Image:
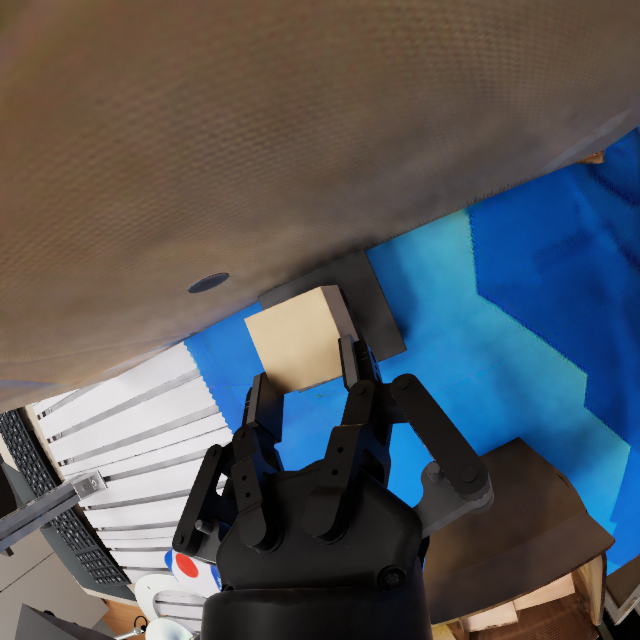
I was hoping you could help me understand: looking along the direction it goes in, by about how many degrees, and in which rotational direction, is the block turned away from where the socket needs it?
2° clockwise

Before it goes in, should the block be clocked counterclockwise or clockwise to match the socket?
counterclockwise

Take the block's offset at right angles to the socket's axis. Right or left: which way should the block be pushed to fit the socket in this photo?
It should be pushed to the right.

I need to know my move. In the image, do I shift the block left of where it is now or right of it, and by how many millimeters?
Right of it, 1.6 mm

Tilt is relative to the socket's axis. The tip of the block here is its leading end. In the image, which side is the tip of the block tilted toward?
Right

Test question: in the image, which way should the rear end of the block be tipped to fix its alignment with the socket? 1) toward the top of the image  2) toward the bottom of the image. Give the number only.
1

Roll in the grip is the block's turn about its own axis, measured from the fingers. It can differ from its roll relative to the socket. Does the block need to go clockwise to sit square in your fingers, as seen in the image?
No

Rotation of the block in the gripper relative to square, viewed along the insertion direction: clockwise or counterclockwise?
Clockwise

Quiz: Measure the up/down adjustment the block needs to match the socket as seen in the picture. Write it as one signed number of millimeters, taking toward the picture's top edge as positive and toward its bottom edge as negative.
-3.3 mm

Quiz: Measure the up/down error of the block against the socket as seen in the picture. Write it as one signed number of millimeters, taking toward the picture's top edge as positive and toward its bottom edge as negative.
+3.3 mm
